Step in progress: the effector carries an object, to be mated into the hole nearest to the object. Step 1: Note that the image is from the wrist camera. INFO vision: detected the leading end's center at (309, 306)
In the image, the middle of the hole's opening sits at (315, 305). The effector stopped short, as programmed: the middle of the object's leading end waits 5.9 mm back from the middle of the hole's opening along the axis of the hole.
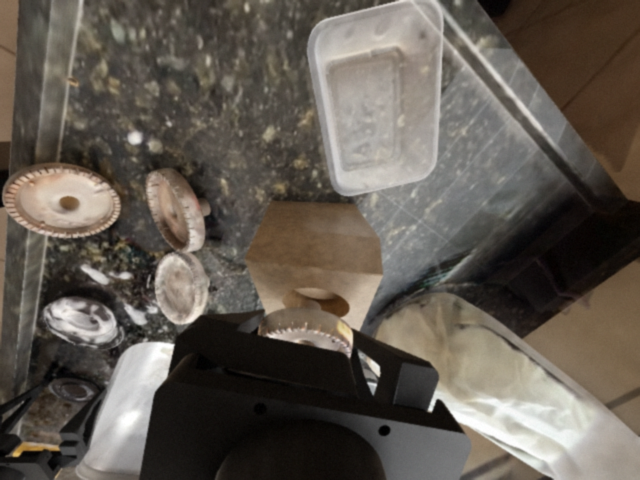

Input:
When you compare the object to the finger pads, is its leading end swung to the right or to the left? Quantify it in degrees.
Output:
1° left

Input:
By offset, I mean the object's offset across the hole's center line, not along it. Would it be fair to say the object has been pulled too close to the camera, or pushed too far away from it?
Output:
pulled

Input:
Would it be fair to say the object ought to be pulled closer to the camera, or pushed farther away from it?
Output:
pushed

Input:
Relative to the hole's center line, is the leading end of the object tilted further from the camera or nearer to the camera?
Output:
further

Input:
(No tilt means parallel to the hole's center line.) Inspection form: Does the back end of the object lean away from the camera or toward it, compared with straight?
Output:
The back end leans 8° toward the camera.

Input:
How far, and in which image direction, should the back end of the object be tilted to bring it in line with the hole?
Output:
2° to the left

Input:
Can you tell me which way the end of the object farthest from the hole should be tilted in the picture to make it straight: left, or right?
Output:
Left
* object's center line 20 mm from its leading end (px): (306, 328)
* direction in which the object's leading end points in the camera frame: [0.07, -0.63, 0.77]
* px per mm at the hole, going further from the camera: 0.5
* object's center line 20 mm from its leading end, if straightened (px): (305, 330)
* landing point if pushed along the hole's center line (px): (310, 299)
